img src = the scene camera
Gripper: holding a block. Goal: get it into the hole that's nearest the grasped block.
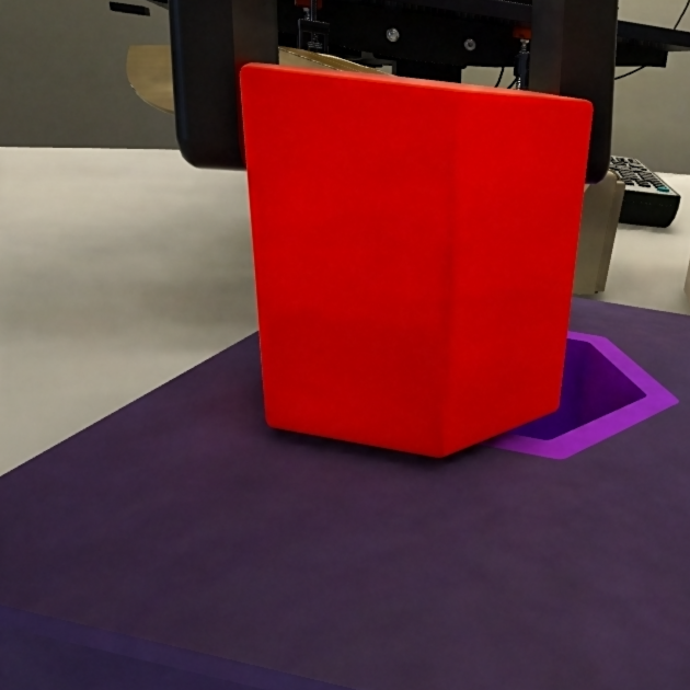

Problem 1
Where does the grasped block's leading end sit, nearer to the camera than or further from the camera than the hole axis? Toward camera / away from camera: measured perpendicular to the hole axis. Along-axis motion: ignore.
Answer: Nearer
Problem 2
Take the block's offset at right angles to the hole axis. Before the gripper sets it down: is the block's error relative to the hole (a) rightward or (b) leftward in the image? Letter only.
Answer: b
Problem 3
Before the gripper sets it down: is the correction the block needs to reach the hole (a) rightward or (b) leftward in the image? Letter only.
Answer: a
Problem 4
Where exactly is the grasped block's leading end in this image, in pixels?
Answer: [408, 386]
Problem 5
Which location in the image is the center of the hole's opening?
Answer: [498, 369]
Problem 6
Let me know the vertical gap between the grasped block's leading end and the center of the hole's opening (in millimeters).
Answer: 2.4 mm
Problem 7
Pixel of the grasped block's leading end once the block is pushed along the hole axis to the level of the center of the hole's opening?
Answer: [407, 401]
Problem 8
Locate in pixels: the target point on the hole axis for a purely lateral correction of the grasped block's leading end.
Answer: [499, 356]
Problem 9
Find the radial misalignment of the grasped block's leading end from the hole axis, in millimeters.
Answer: 17.3 mm
